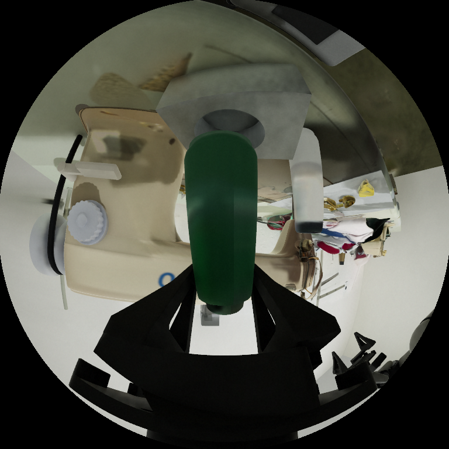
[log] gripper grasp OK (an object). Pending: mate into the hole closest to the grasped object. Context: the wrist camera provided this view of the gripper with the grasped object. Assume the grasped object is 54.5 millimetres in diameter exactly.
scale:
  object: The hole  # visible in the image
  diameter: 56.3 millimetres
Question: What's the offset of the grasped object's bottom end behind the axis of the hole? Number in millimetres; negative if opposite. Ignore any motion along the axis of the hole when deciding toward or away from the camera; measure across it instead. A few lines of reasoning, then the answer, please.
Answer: Leading end at x=220, y=148, hole at x=229, y=135
Gap along the axis ≈ 12.7 mm
Pushed straight in, it lands at x=221, y=136
Its miss has a component of 2.3 px away from the viewer
Scale that way ≈ 0.76 px/mm
Offset = 2.3 / 0.76 = 3.0 mm
=> 3.0

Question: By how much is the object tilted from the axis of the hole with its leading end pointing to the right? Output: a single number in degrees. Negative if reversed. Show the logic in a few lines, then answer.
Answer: Leading end at x=220, y=148
50 mm back along its center line: x=222, y=211
If it were straight, that would be at x=215, y=210
The difference has a component of 7.0 px to the right
At about 1.46 px/mm, that's 7.0 / 1.46 = 4.8 mm
Its back end leans asin(4.8 / 50) = 6° that way, so its leading end points to the left
=> -6

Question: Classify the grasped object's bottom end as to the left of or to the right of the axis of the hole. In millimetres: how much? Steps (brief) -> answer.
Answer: Leading end at x=220, y=148, hole at x=229, y=135
Gap along the axis ≈ 12.7 mm
Pushed straight in, it lands at x=221, y=136
Its miss has a component of 7.6 px to the left
Scale that way ≈ 1.24 px/mm
Offset = 7.6 / 1.24 = 6.1 mm
=> 6.1 mm left

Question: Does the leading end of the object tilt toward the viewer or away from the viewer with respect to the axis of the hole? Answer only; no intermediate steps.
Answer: toward

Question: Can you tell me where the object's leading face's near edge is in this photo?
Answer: x=221, y=130

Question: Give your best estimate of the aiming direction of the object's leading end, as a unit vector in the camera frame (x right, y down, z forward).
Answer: [-0.03, -1.00, 0.06]

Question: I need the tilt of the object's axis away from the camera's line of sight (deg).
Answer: 59
